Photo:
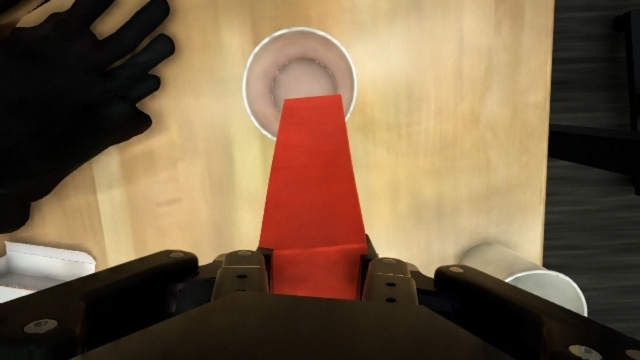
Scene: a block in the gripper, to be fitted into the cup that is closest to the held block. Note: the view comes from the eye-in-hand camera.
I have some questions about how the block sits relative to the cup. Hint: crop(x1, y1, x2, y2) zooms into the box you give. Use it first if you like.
crop(130, 0, 440, 310)
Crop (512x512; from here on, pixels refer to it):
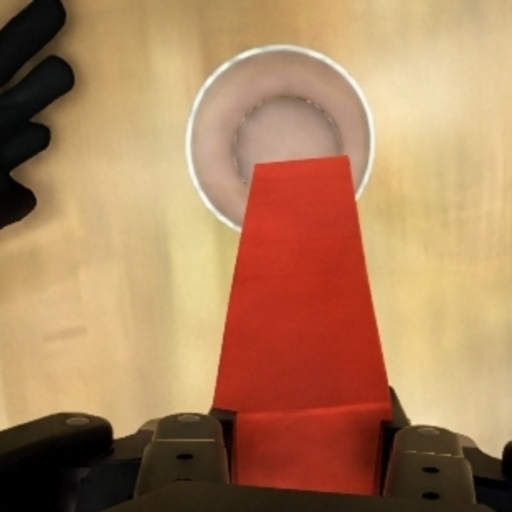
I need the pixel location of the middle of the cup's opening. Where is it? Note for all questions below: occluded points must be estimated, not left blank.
x=280, y=145
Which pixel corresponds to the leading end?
x=306, y=201
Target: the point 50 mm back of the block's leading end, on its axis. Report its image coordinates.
x=306, y=258
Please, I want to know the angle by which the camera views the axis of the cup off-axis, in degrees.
3°
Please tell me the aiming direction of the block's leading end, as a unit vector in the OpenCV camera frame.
[-0.02, -0.51, 0.86]
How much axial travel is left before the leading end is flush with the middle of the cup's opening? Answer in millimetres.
Hard to tell when looking along the axis: roughly 0 to 26 mm. A side view would help.
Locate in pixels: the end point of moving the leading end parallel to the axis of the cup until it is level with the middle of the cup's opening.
x=306, y=200
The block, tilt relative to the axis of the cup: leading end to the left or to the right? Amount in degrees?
left, 1°
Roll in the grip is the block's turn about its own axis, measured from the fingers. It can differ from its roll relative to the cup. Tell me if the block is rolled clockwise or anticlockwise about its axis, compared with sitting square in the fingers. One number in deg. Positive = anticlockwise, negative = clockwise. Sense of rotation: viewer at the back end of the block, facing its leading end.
+8
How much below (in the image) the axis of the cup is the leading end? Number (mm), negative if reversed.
+22
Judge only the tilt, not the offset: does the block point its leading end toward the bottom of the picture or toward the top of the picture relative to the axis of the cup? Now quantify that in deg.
up, 20°
